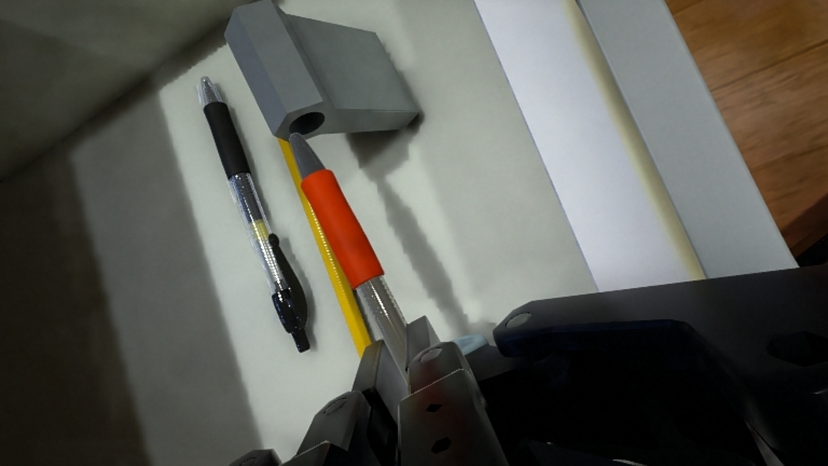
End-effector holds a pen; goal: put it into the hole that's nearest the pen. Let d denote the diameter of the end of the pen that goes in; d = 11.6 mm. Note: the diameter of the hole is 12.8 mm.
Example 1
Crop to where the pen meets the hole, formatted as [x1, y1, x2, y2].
[210, 100, 380, 270]
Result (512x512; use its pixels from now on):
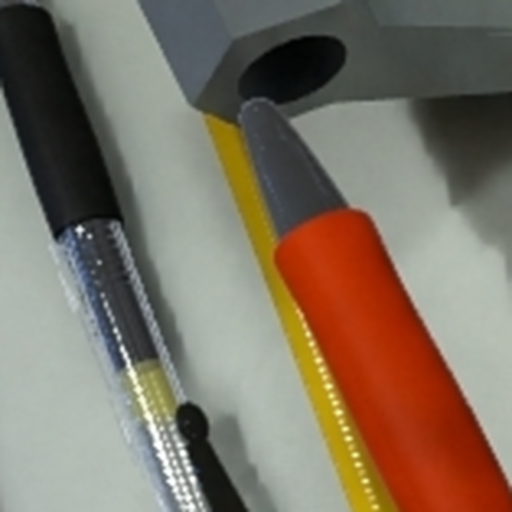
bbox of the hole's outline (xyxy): [237, 34, 347, 106]
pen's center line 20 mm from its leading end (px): [332, 259]
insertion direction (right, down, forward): [-0.46, -0.87, 0.17]
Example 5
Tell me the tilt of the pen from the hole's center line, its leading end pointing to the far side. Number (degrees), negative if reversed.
+1
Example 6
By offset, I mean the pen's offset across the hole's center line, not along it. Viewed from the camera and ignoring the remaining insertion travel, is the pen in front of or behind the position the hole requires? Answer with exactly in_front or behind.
behind
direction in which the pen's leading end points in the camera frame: [-0.47, -0.86, 0.19]
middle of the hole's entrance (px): [293, 71]
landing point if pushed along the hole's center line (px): [252, 101]
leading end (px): [255, 107]
